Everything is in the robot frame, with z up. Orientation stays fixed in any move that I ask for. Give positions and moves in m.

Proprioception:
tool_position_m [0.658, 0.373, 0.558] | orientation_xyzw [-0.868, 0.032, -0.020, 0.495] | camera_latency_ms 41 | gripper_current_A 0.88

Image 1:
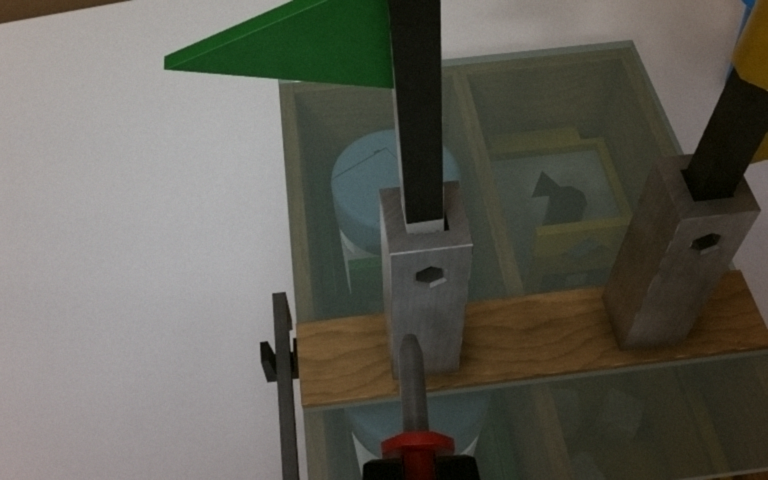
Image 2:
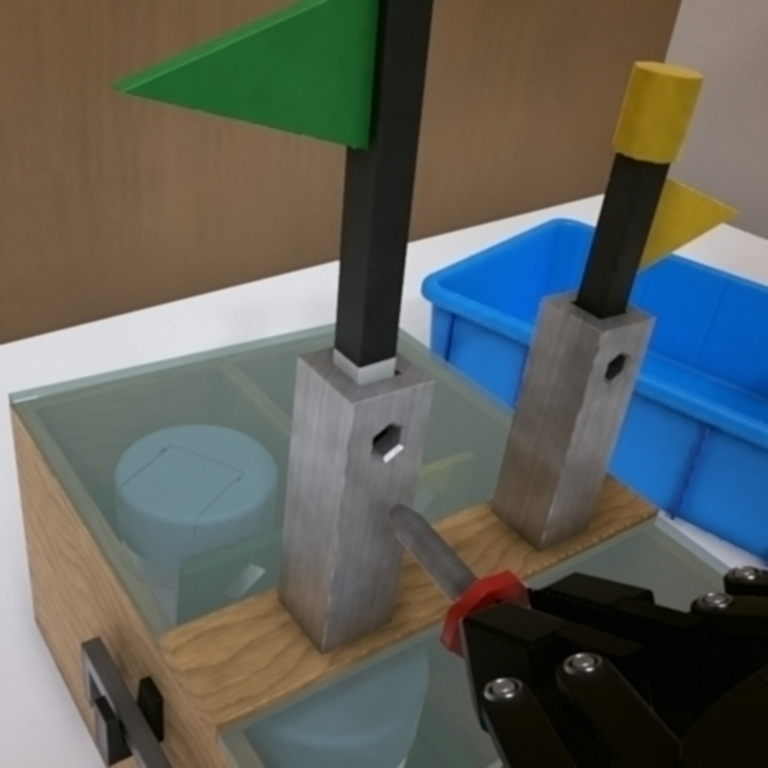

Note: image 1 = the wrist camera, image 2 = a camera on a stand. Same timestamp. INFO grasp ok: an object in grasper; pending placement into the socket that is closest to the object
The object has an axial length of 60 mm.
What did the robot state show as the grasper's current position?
[0.658, 0.373, 0.558]
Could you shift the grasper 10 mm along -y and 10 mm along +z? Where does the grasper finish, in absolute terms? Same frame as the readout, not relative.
[0.658, 0.363, 0.568]
